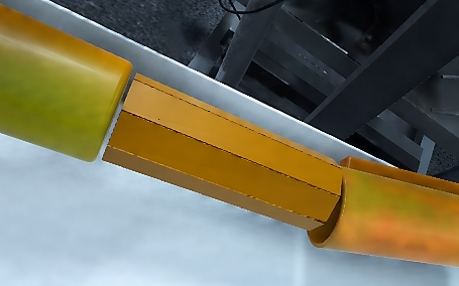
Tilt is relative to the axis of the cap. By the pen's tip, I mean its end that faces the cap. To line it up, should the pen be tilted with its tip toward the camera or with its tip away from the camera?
Tilt it 3° with its tip toward the camera.
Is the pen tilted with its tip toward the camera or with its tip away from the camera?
It's tilted 3° with its tip away from the camera.
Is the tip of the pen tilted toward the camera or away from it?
away
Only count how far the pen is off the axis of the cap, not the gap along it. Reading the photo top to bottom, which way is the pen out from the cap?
Toward the top
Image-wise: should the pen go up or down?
Down
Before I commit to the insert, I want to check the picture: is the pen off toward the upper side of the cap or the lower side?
It's off toward the upper side in the picture.
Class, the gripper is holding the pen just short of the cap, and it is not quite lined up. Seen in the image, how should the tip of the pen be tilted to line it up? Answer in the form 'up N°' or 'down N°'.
up 8°
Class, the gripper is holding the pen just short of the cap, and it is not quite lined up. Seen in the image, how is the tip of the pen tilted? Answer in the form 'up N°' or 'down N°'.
down 8°
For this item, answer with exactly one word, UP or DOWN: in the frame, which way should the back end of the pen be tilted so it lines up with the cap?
DOWN
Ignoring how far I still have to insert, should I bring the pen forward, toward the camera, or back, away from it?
I should bring it back.
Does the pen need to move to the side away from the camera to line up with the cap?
Yes
